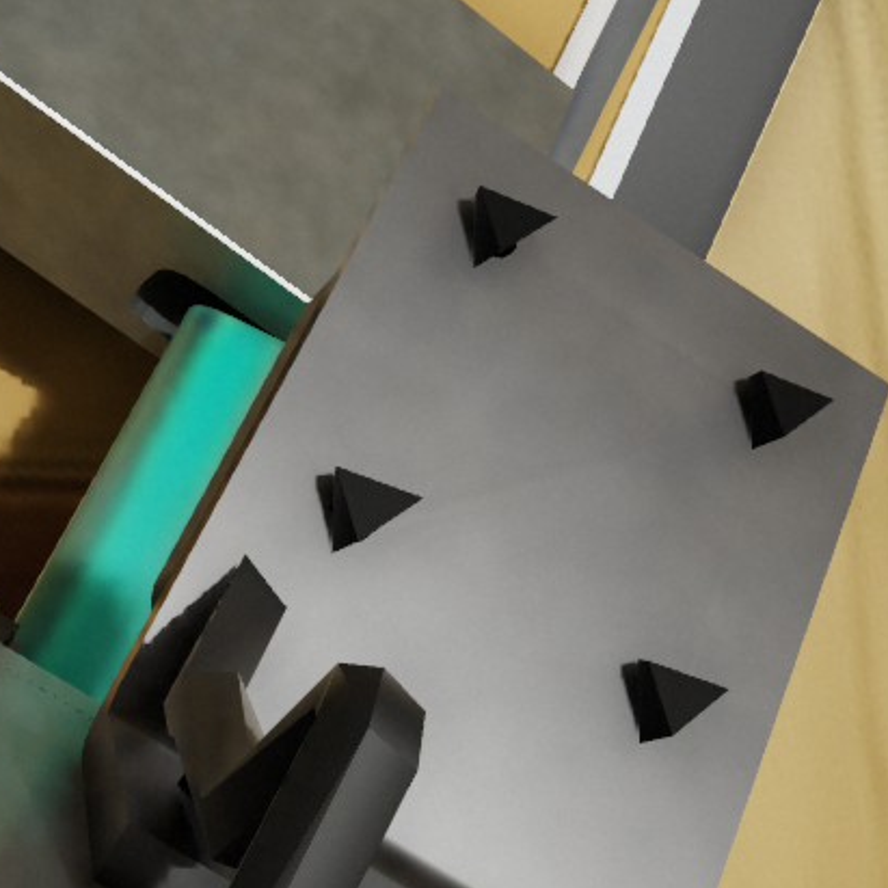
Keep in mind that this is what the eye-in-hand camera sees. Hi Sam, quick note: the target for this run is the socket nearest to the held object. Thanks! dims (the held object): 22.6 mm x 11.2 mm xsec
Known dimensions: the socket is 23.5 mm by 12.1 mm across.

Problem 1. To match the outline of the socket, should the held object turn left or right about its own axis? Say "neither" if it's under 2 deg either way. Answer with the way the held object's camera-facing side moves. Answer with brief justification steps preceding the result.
Across its leading end, its midline runs from (191,314) to (360,403)
Matched to the socket, that would run from (199,303) to (350,413)
So it's rolled about 14° left
So: right

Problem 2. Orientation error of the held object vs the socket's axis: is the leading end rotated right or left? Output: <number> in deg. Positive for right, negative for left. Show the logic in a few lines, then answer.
Leading end at (276,359)
30 mm back along its center line: (170,567)
If it were straight, that would be at (172,570)
The difference has a component of 2.7 px left
At about 9.73 px/mm, that's 2.7 / 9.73 = 0.3 mm
Its back end leans asin(0.3 / 30) = 1° that way, so its leading end points right
So: 1

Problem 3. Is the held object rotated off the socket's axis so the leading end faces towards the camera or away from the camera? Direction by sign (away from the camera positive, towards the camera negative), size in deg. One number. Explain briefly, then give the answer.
Leading end at (276,359)
30 mm back along its center line: (170,567)
If it were straight, that would be at (172,570)
The difference has a component of 1.4 px towards the camera
At about 4.67 px/mm, that's 1.4 / 4.67 = 0.3 mm
Its back end leans asin(0.3 / 30) = 1° that way, so its leading end points away from the camera
So: 1

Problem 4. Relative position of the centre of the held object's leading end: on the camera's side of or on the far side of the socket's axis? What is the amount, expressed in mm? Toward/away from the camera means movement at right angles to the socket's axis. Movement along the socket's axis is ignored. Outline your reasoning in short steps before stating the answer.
Leading end at (276,359), socket at (227,343)
Gap along the axis ≈ 0.2 mm
Pushed straight in, it lands at (276,358)
Its miss has a component of 8.9 px towards the camera
Scale that way ≈ 5.25 px/mm
Offset = 8.9 / 5.25 = 1.7 mm
So: camera's side, 1.7 mm

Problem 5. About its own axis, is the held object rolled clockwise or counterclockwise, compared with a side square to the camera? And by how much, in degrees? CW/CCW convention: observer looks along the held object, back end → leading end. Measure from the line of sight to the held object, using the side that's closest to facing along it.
clockwise, 1 deg

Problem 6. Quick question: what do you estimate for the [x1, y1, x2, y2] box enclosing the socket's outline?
[130, 270, 325, 411]

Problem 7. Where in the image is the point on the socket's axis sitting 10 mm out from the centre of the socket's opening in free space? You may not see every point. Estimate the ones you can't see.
(193,408)

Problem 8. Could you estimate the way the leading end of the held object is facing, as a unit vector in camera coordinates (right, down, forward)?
[0.37, -0.74, 0.56]
